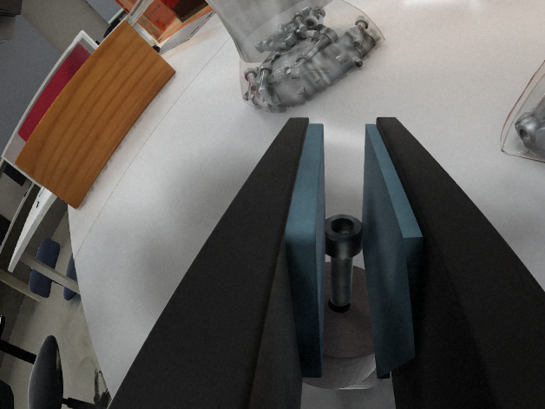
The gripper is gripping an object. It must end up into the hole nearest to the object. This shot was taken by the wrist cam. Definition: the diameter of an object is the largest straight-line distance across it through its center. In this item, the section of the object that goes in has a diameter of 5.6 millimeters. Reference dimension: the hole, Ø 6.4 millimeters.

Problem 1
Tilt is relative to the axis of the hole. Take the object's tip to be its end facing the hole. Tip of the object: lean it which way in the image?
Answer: Left
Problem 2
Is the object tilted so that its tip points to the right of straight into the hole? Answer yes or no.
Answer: yes
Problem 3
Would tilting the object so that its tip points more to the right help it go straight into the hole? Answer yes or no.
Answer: no
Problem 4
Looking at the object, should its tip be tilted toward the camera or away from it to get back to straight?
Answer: toward
